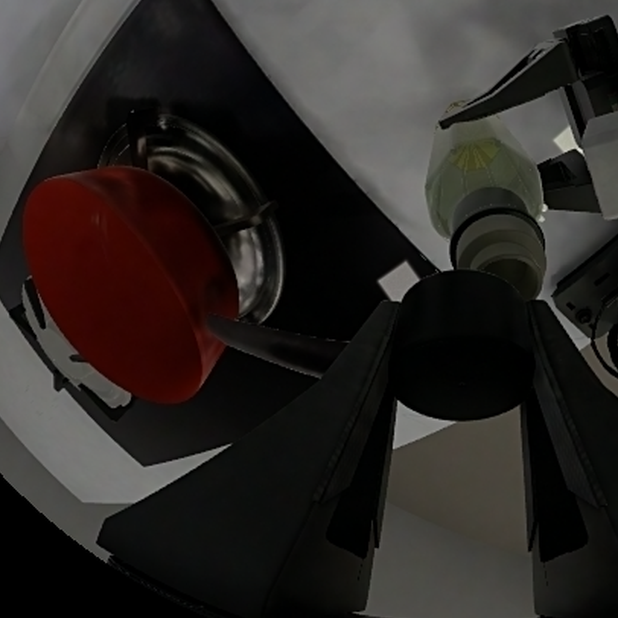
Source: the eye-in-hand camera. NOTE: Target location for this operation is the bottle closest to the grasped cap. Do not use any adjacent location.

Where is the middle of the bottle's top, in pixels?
(506, 286)
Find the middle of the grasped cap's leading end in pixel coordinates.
(462, 316)
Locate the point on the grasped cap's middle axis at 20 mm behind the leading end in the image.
(462, 378)
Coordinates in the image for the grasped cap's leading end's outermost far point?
(468, 356)
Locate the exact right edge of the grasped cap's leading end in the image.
(525, 309)
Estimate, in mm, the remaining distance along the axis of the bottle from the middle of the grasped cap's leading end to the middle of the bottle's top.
7.9 mm
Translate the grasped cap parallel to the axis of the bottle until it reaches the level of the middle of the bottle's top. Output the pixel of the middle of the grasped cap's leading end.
(461, 299)
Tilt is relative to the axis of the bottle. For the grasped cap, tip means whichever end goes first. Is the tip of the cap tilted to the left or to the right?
The tip is tilted to the right.
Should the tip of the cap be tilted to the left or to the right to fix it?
The tip should be tilted to the left.
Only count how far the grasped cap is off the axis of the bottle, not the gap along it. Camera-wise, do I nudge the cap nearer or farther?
nearer
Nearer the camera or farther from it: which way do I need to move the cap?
Nearer the camera.
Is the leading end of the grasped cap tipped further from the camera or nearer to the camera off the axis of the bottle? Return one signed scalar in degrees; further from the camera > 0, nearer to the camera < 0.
-7
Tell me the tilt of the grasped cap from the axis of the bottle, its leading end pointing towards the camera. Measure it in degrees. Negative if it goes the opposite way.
7
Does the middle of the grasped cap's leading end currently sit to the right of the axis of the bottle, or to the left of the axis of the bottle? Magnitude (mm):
left, 11.6 mm
